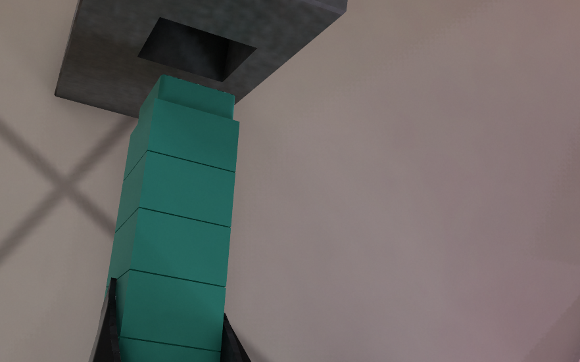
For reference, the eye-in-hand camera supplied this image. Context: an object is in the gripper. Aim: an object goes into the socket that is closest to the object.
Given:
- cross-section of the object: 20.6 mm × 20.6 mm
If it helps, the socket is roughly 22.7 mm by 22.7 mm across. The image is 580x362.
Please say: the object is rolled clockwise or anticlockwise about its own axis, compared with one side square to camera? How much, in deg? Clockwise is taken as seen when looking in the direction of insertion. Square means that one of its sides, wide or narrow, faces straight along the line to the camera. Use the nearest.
16° clockwise

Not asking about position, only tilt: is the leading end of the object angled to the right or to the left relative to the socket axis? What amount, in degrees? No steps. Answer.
3° left

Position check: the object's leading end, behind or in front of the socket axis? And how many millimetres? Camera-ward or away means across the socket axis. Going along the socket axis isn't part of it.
9.2 mm behind

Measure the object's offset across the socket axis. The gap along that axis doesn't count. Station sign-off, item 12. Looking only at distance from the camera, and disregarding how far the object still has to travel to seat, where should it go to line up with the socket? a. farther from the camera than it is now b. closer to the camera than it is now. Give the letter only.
b

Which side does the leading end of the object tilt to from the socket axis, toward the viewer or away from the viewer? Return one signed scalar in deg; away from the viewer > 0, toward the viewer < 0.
9

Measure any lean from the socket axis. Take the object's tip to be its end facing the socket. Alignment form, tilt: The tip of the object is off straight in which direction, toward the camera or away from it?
The tip is off straight by 9° away from the camera.

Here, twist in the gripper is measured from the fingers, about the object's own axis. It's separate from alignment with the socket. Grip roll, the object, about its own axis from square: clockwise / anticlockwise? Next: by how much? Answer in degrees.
2° clockwise

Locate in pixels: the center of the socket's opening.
(194, 52)

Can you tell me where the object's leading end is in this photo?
(186, 101)

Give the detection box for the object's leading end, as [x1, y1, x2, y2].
[139, 72, 236, 126]

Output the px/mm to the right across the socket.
4.3

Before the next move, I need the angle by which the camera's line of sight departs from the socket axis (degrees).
64

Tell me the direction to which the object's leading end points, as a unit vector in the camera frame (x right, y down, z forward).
[0.09, -0.91, 0.39]

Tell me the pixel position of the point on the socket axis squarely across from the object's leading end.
(187, 86)

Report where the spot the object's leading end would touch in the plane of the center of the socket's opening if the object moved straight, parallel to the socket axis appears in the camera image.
(192, 69)

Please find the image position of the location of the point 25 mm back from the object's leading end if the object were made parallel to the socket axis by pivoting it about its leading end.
(167, 199)
